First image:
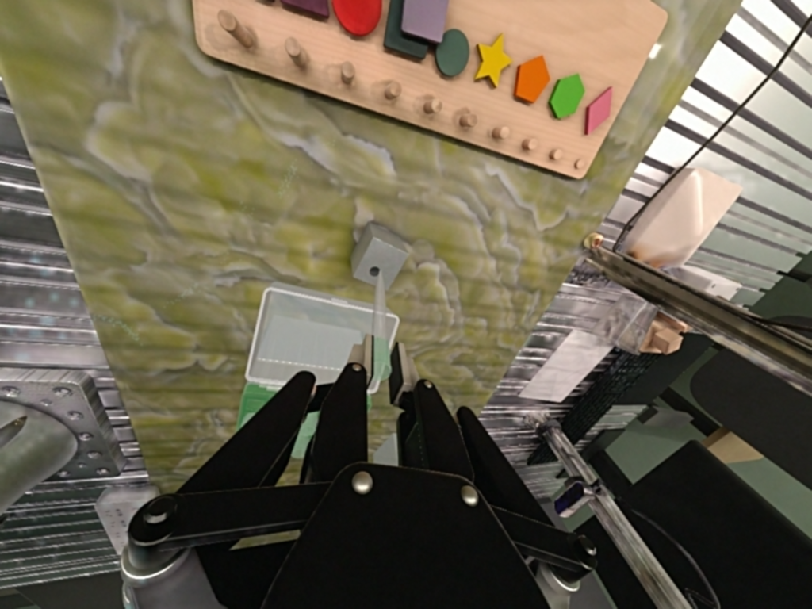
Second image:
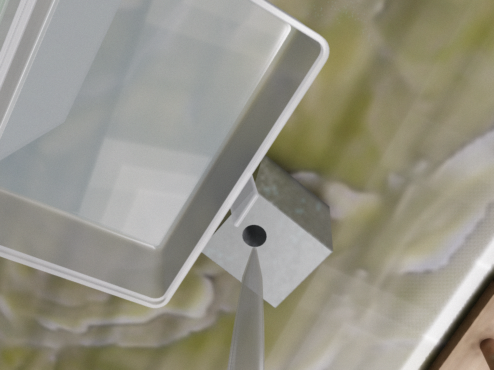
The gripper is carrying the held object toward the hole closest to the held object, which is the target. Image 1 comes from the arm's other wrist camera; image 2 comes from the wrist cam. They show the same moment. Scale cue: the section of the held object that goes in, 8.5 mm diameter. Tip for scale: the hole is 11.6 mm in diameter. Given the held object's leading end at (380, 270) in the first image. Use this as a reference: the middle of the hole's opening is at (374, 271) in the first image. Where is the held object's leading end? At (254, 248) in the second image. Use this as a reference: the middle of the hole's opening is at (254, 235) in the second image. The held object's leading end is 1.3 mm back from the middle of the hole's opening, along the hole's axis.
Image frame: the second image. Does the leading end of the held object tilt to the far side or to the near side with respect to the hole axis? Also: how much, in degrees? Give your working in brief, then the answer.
If it were straight, the held object would be seen about 28° from end-on
It's seen about 20° from end-on
Its rear end leans 28 - 20 = 8° to the near side, so its leading end points to the far side
=> Far side, 8 degrees

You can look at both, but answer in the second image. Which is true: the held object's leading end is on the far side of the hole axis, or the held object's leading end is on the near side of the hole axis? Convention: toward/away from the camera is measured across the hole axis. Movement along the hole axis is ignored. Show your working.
The second image: leading end at (254, 248), hole at (254, 235)
The first image: leading end at (380, 270), hole at (374, 271)
Let g be the gap along the axis, d the offset away from the second image's camera, and s the offset to the right in the second image
s ≈ 1.3 mm
In the second image it looks 5.9 mm out along the axis: 0.45 g + 0.89 d - 0.01 s = 5.9
In the first image it looks 6.1 mm across the axis (right is positive): 0.98 d + 0.22 s = 6.1
Solving: g = 1.4 mm, d = 5.9 mm
=> Far side
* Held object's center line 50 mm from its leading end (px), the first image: (380, 292)
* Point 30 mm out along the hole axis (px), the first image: (378, 284)
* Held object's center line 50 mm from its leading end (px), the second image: (251, 294)
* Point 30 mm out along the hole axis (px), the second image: (247, 267)
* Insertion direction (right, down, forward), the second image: [0.11, -0.35, 0.93]
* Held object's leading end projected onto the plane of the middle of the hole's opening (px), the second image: (254, 247)
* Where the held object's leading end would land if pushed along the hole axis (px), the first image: (380, 270)
